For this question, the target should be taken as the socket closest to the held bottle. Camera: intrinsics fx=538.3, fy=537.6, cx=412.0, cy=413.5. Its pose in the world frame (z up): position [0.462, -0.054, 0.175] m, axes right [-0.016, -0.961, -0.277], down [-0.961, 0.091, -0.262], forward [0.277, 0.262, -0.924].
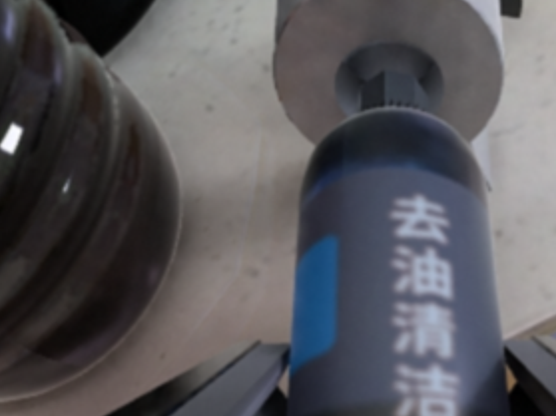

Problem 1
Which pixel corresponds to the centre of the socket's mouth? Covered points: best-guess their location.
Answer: (389, 91)

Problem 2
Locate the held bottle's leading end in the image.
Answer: (392, 103)

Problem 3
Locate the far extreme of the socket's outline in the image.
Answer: (390, 133)

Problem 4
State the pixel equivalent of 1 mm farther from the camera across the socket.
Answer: 2.9

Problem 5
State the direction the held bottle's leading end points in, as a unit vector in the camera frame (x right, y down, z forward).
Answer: [-0.03, -0.94, 0.35]

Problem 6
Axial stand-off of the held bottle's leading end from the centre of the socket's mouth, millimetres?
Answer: 4.8 mm

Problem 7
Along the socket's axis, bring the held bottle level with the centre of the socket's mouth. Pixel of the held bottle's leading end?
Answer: (392, 90)

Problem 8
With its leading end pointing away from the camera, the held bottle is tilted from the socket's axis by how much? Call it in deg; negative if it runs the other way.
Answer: 4

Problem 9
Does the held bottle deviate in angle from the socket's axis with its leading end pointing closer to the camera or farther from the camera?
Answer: farther

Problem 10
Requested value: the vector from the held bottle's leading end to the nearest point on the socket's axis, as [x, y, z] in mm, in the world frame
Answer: [0.0, 0.9, 0.0]

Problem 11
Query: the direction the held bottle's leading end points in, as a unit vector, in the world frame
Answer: [1.00, 0.03, -0.07]

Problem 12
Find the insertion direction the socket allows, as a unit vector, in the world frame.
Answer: [1.00, 0.00, 0.00]

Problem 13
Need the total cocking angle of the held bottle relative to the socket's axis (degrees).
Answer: 4
